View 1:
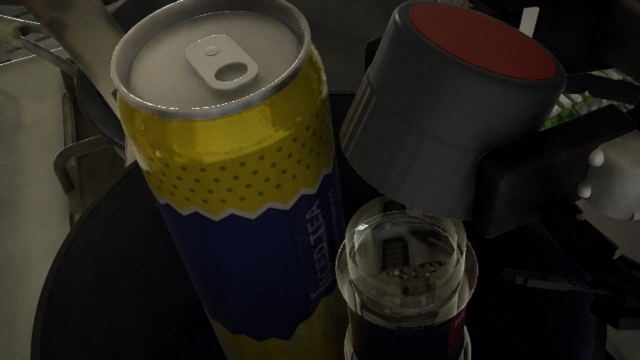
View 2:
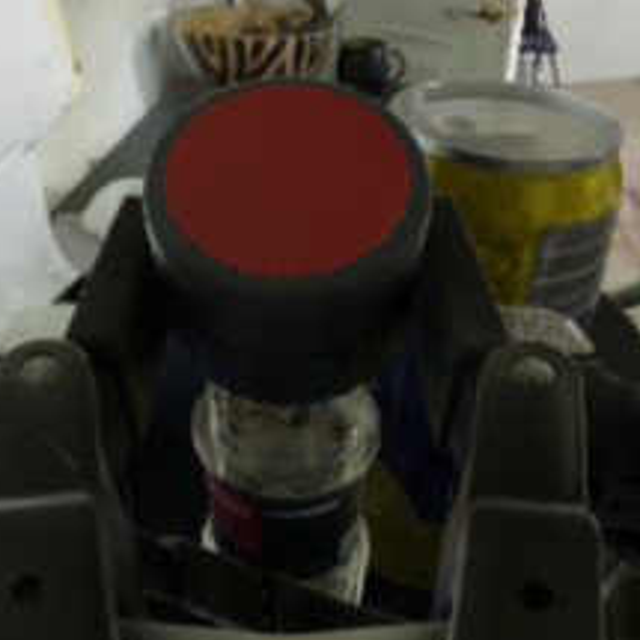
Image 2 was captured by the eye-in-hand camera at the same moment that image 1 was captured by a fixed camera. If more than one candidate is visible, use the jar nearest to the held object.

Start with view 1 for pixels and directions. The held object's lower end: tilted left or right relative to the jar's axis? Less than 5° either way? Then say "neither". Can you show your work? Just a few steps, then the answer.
Lower end at (423, 161)
30 mm back along its center line: (475, 54)
If it were straight, that would be at (425, 63)
The difference has a component of 51.8 px right
At about 4.67 px/mm, that's 51.8 / 4.67 = 11.1 mm
Its rear end leans asin(11.1 / 30) = 22° that way, so its lower end points left
Final answer: left

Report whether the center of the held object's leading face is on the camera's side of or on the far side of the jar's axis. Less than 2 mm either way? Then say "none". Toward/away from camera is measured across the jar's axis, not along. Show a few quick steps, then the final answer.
View 1: lower end at (423, 161), jar at (405, 236)
View 2: lower end at (288, 290), jar at (287, 377)
Let g be the gap along the axis, d the offset away from view 1's camera, and s the offset to the right in view 1
s ≈ 4.9 mm
In view 1 it looks 18.5 mm out along the axis: 0.61 g + 0.79 d - 0.02 s = 18.5
In view 2 it looks 15.5 mm out along the axis: 0.74 g - 0.37 d - 0.57 s = 15.5
Solving: g = 26.3 mm, d = 3.2 mm
Final answer: far side

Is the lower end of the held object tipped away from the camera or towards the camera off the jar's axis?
towards
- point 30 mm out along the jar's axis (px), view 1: (403, 160)
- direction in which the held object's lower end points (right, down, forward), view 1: [-0.29, 0.78, 0.56]
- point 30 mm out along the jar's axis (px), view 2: (288, 256)
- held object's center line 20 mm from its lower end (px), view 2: (287, 227)
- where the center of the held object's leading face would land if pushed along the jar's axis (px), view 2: (287, 397)
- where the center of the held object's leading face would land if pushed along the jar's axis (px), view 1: (422, 227)

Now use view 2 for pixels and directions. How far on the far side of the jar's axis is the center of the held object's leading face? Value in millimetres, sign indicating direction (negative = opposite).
-5.8

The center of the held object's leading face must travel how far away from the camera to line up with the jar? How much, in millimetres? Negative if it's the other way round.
5.8
